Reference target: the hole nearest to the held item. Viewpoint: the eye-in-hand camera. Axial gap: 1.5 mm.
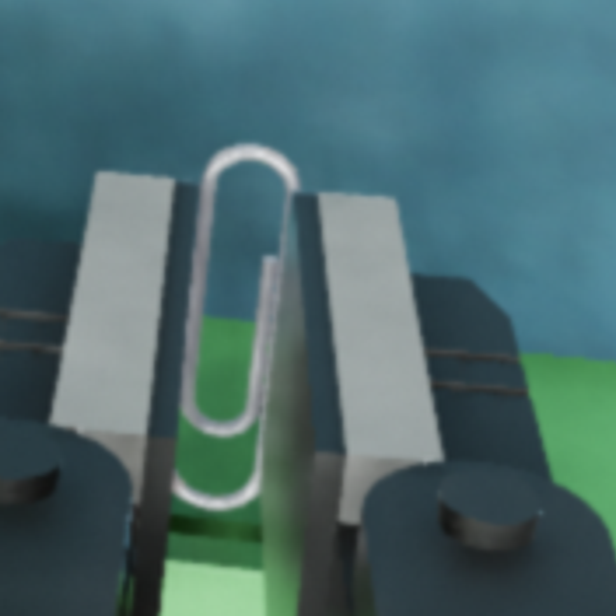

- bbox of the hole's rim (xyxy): [143, 511, 269, 544]
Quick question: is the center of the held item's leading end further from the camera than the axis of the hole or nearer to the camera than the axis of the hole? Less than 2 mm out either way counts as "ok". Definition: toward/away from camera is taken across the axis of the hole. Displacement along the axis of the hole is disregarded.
ok
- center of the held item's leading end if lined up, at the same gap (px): (208,510)
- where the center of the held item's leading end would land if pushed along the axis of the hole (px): (206,525)
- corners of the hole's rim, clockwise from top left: (145,511), (269,525), (268,544), (143,529)
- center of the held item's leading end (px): (208,507)
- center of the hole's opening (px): (206,527)
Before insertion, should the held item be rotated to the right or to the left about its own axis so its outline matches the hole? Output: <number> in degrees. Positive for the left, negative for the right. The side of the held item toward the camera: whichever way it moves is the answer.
-5
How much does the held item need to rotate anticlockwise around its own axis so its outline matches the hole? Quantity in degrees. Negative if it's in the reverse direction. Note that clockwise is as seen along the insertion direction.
5
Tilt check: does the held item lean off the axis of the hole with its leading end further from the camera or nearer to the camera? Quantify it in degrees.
0 deg
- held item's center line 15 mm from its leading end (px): (228,326)
